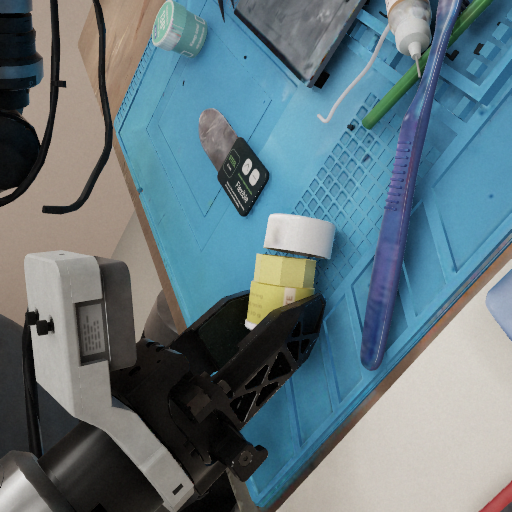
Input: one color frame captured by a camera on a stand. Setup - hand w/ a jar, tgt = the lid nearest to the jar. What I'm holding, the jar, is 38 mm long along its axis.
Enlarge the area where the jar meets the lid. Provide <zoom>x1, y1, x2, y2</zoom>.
<zoom>200, 210, 360, 370</zoom>
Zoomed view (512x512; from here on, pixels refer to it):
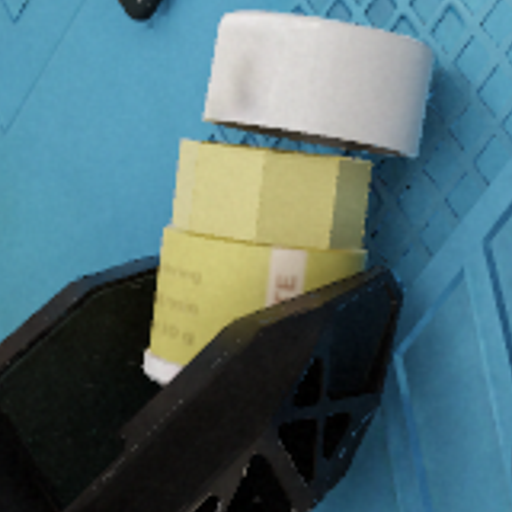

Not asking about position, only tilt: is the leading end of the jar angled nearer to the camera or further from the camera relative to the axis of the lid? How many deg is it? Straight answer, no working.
nearer, 4°

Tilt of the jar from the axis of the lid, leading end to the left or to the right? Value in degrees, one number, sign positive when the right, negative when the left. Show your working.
Leading end at (275, 150)
20 mm back along its center line: (261, 274)
If it were straight, that would be at (254, 274)
The difference has a component of 6.5 px to the right
At about 6.28 px/mm, that's 6.5 / 6.28 = 1.0 mm
Its rear end leans asin(1.0 / 20) = 3° that way, so its leading end points to the left
So: -3
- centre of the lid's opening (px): (309, 138)
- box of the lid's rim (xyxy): [211, 120, 408, 155]
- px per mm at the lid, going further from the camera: 0.3
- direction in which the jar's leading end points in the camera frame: [0.12, -0.99, -0.03]
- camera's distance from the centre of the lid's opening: 27.7 cm
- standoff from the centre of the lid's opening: 2.8 mm
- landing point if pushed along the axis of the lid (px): (278, 133)
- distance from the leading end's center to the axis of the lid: 5.0 mm
